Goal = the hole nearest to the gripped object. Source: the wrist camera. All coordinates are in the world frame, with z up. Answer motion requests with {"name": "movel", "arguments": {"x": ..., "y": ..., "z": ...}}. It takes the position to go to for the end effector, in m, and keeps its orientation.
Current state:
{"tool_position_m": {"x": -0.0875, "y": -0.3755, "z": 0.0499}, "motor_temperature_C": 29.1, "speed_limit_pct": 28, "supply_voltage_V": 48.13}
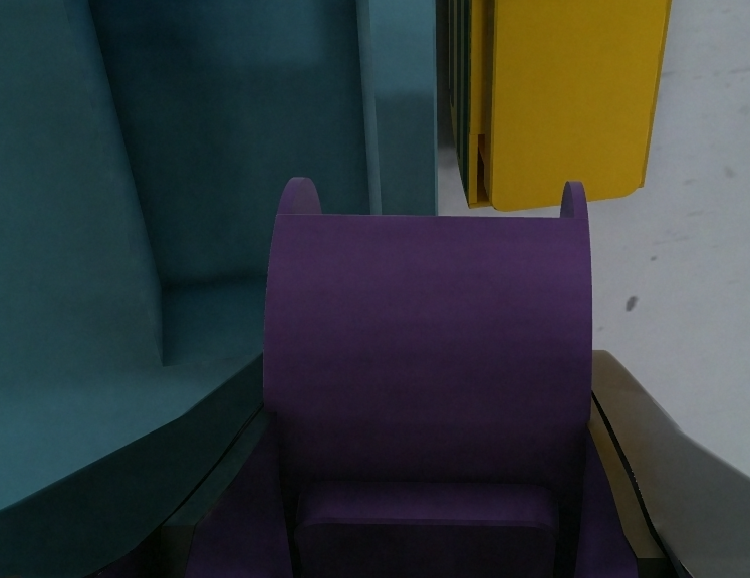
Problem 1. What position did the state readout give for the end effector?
{"x": -0.0875, "y": -0.3755, "z": 0.0499}
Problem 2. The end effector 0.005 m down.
{"name": "movel", "arguments": {"x": -0.0875, "y": -0.3755, "z": 0.0449}}
